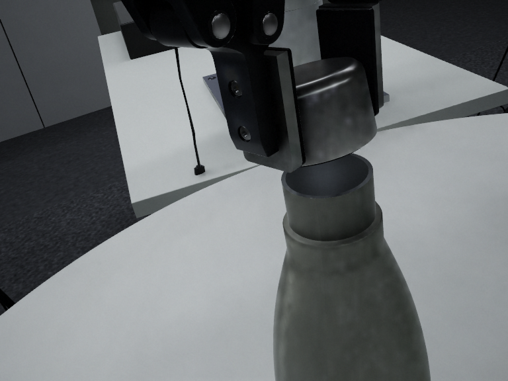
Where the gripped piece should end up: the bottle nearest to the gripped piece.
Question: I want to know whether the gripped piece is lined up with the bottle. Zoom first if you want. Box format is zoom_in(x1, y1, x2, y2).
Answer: zoom_in(220, 20, 430, 230)
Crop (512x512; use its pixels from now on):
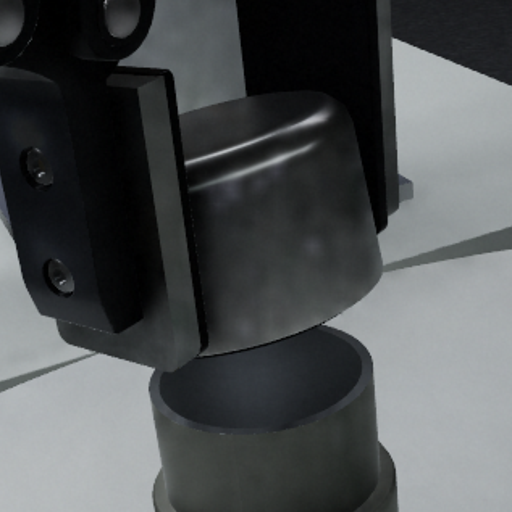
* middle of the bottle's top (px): (259, 373)
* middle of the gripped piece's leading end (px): (246, 308)
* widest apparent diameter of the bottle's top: 227 px
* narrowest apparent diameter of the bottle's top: 111 px
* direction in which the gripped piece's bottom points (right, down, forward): [0.29, 0.89, 0.36]
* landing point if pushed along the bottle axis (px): (253, 364)

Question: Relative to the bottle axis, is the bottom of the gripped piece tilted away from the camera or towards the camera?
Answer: towards

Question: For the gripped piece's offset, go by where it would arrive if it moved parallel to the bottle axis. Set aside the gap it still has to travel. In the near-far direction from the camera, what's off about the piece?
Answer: It's too far from the camera.

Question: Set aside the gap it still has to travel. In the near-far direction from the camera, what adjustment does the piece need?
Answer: Move it nearer the camera.
